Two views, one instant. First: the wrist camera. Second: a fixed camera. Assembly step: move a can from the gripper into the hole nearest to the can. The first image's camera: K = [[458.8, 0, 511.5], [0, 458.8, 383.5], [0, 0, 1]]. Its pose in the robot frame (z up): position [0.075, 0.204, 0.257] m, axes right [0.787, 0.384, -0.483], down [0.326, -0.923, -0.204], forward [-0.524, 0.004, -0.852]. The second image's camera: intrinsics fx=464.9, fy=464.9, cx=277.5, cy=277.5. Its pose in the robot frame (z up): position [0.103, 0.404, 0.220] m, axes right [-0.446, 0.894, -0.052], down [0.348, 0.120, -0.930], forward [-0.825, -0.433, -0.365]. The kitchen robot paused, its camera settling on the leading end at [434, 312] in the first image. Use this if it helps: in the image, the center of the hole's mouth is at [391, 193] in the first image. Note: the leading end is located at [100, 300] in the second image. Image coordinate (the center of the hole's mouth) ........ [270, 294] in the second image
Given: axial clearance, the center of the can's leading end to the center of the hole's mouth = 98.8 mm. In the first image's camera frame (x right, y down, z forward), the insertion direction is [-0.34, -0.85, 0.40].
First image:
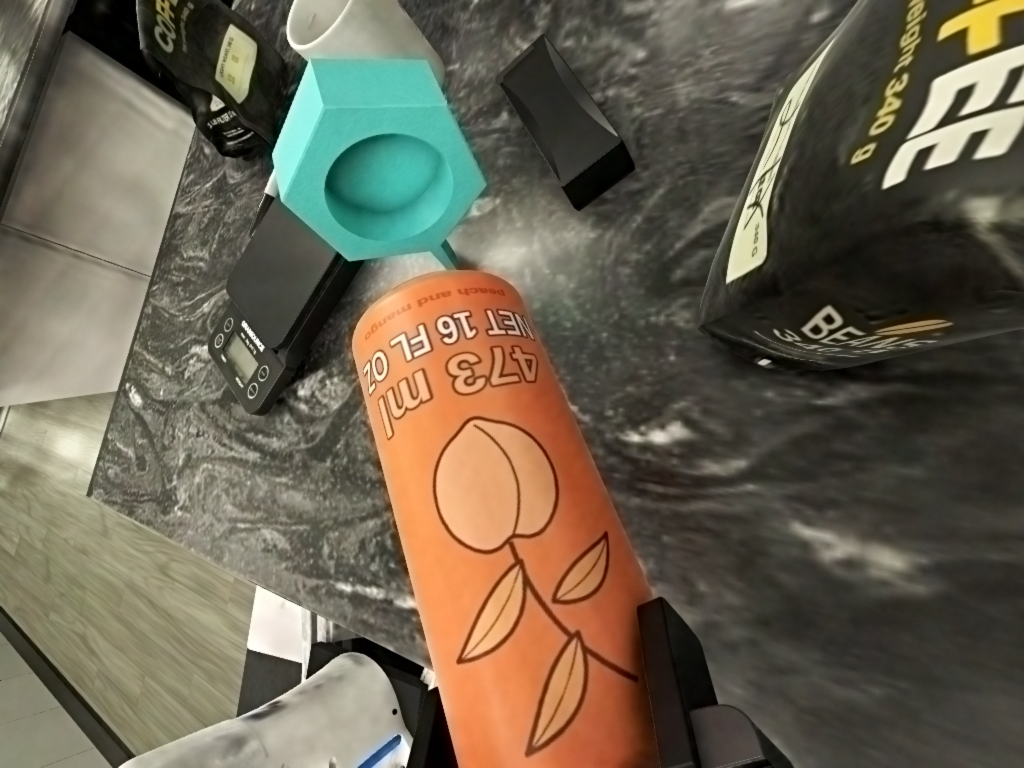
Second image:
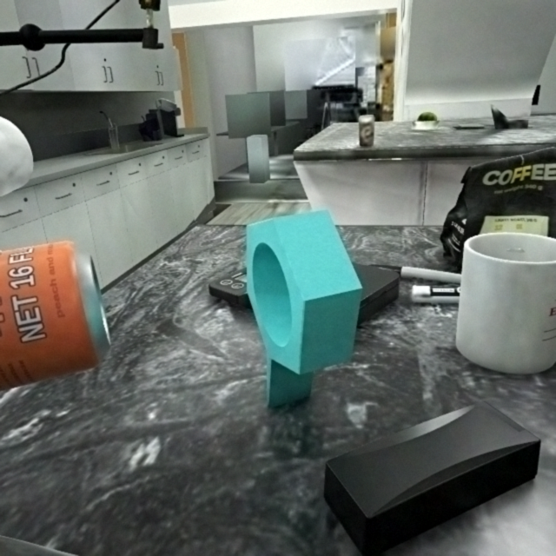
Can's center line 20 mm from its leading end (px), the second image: [59, 308]

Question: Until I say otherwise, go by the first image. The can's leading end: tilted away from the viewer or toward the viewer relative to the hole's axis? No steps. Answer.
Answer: Toward

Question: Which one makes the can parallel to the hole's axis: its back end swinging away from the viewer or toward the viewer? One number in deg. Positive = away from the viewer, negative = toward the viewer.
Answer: -2
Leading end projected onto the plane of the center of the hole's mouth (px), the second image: [276, 266]
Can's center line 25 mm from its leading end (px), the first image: [453, 367]
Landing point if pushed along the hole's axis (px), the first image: [377, 148]
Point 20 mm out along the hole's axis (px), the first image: [401, 220]
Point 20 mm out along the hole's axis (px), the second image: [240, 301]

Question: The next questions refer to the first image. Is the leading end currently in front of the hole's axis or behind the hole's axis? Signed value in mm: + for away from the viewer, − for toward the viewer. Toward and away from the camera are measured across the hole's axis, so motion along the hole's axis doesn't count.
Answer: -27

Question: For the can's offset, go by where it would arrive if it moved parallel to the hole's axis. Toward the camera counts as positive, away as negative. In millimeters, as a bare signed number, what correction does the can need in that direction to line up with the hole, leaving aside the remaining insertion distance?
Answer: -27

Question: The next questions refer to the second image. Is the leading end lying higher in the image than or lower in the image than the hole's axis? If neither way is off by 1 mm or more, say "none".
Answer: Higher

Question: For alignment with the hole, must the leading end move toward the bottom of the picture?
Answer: Yes
